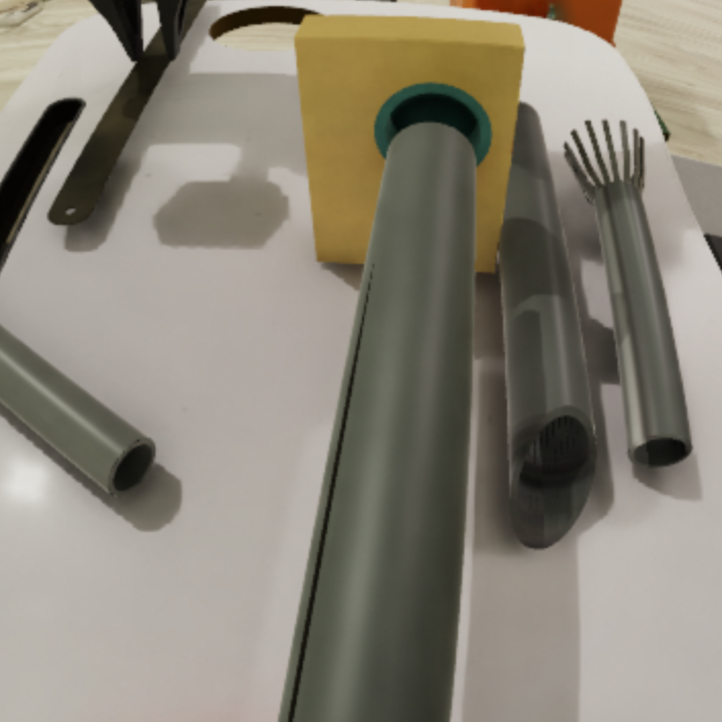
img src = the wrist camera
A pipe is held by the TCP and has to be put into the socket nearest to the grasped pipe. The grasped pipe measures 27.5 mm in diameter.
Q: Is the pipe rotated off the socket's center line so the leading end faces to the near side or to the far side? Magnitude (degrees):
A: 1.3° to the far side
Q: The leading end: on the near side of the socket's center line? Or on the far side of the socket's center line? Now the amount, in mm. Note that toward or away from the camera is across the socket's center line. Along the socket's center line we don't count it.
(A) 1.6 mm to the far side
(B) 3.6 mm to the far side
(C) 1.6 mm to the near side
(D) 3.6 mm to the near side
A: C
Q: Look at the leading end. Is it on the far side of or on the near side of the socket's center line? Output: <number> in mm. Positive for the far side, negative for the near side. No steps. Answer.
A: -1.6
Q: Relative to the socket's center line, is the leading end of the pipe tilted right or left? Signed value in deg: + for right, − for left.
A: 0.9
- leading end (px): (431, 160)
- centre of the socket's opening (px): (432, 134)
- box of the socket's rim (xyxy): [385, 92, 480, 173]
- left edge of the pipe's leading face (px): (386, 156)
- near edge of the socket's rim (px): (435, 93)
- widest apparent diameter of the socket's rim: 95 px
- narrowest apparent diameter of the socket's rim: 79 px
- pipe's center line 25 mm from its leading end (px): (426, 205)
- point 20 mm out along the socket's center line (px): (430, 166)
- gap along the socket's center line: 18.7 mm
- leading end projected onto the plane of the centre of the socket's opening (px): (433, 130)
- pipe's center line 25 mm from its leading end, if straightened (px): (427, 207)
